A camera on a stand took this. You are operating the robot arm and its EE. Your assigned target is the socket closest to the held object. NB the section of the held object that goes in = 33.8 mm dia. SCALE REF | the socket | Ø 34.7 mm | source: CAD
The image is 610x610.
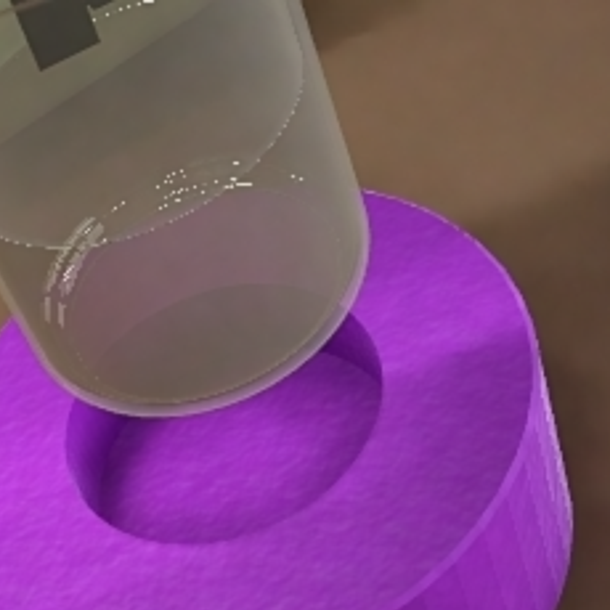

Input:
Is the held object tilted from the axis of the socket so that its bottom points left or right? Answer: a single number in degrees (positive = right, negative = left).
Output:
0.1
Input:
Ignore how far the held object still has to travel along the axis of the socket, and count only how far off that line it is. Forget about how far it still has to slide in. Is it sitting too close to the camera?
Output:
Yes
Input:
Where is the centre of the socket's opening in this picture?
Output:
[218, 407]
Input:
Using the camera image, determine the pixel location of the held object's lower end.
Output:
[203, 295]
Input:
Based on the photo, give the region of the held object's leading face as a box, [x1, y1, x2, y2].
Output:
[49, 175, 367, 427]
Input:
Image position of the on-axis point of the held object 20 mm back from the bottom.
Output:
[136, 143]
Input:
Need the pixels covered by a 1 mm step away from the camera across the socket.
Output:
7.0
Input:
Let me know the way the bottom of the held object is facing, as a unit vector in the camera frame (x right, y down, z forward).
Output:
[0.37, 0.56, 0.74]
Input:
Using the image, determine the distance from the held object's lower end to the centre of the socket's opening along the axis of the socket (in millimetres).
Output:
17.7
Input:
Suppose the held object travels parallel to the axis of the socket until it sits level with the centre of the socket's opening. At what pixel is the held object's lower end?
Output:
[252, 408]
